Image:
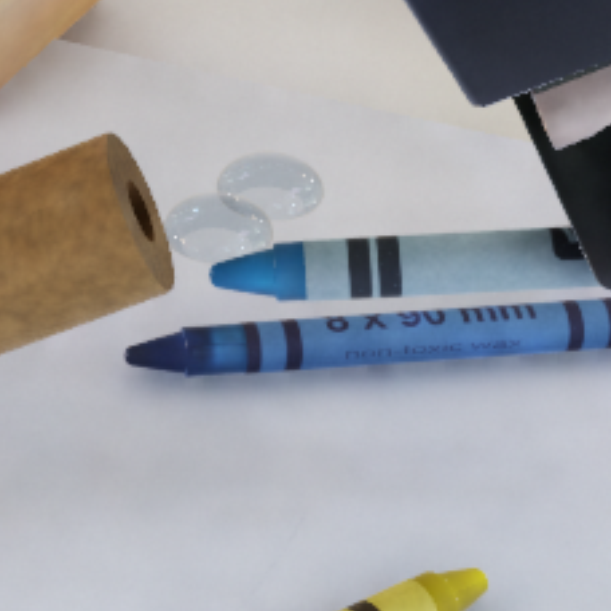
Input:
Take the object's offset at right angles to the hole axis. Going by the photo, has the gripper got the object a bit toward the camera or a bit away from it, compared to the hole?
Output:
A bit away from the camera, 3.4 mm.
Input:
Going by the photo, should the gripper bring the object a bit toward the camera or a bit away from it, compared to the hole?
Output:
A bit toward the camera, 3.4 mm.
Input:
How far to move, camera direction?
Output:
3.4 mm toward the camera.
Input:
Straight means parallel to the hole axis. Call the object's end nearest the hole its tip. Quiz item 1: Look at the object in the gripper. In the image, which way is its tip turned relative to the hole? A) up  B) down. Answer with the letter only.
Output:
A
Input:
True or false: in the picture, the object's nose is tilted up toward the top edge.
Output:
True
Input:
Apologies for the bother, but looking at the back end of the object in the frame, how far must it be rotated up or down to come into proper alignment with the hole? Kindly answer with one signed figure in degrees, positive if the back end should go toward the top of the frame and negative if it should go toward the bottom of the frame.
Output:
+17.5°
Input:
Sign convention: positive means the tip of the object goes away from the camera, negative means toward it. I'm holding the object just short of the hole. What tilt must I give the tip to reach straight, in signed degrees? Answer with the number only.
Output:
8.9
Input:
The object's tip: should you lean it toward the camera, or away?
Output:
away
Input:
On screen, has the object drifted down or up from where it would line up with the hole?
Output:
Down
